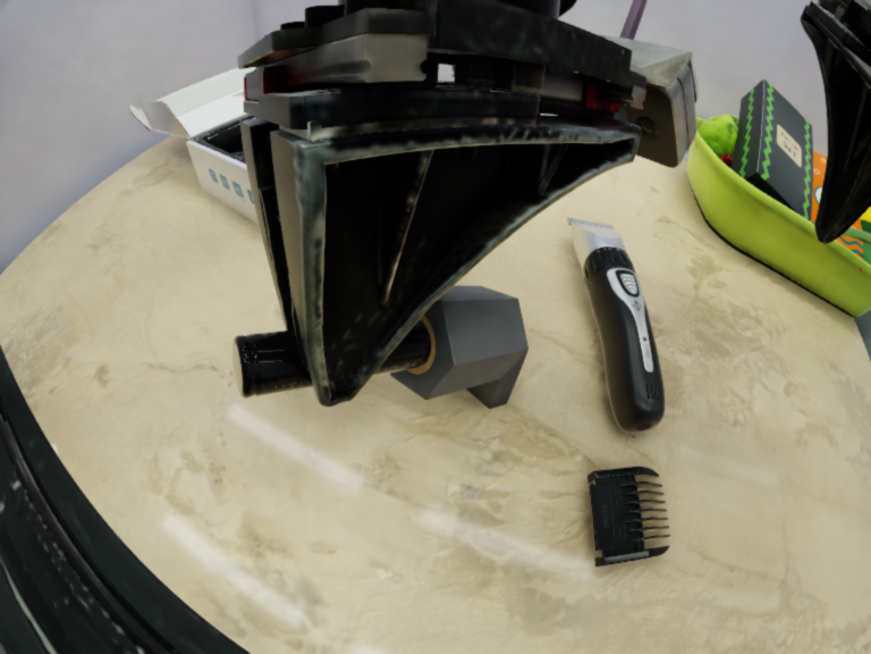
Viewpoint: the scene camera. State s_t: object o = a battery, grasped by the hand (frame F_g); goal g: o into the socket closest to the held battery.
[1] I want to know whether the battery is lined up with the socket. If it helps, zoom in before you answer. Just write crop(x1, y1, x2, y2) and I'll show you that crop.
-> crop(250, 210, 500, 460)
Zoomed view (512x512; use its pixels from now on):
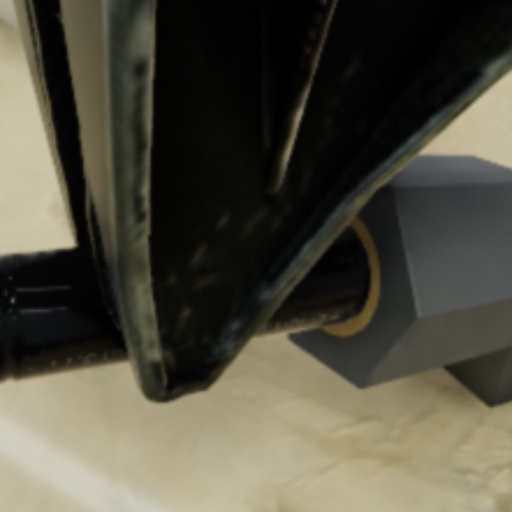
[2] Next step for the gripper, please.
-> Tilt the battery's back end 3° nearer to the camera, pivoting on its leading end. Shift the battery 6.2 mm further from the camera. Then guide it straight in.
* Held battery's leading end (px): (344, 271)
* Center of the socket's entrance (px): (335, 271)
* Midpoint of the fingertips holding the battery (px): (196, 310)
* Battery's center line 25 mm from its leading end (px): (224, 286)
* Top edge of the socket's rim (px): (328, 219)
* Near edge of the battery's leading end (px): (376, 266)
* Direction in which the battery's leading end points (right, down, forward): [0.76, -0.08, 0.64]
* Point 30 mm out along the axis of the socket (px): (199, 289)
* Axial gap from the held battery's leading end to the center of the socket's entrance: 2.8 mm
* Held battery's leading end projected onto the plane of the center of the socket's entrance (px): (356, 269)
